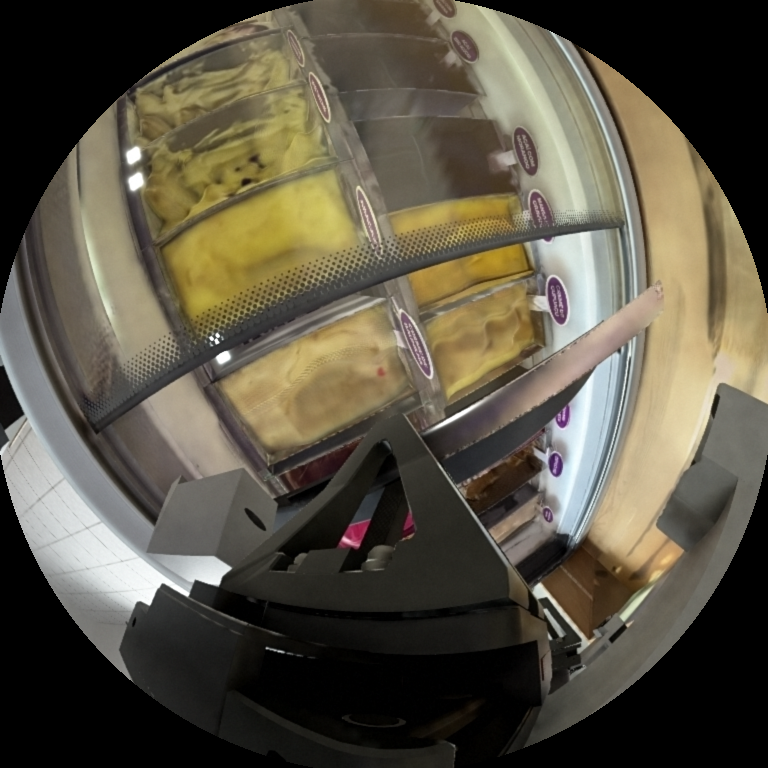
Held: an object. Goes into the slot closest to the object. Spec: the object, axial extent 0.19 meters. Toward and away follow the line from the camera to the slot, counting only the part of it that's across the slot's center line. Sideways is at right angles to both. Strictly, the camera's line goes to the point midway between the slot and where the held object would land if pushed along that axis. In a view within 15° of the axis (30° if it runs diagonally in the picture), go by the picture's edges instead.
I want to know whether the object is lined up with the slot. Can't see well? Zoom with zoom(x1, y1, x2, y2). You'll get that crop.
zoom(170, 370, 470, 670)
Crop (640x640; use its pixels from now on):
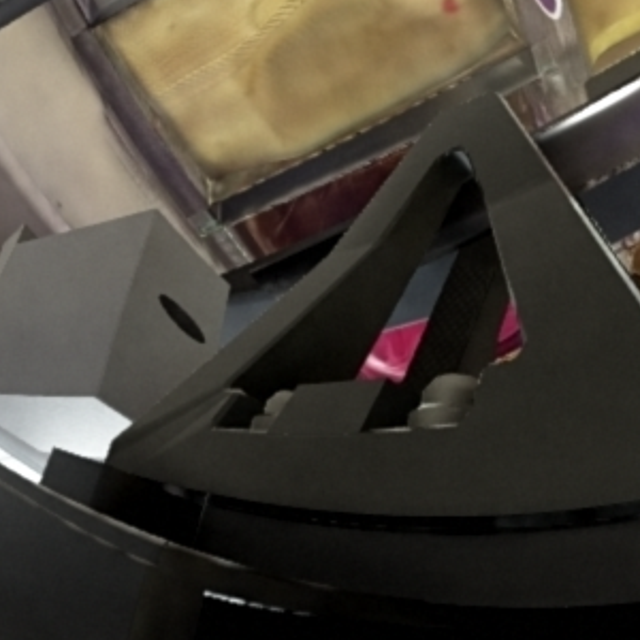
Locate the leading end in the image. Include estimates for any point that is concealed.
[276, 292]
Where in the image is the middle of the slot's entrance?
[182, 319]
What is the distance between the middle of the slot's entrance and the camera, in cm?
14.6 cm
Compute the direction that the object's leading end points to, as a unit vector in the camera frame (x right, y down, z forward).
[-0.84, 0.49, 0.21]
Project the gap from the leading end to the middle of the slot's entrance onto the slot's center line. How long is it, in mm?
29 mm
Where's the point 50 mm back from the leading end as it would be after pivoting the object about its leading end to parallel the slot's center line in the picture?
[504, 233]
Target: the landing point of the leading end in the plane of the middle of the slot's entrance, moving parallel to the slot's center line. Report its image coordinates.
[174, 311]
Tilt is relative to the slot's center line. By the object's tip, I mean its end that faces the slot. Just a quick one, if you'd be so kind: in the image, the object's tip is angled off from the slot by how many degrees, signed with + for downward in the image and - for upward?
+7°
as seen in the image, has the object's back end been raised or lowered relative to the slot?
it's been raised.
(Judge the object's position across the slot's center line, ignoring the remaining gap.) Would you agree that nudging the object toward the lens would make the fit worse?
Yes
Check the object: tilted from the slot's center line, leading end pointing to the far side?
Yes
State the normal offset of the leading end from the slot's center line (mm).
3 mm
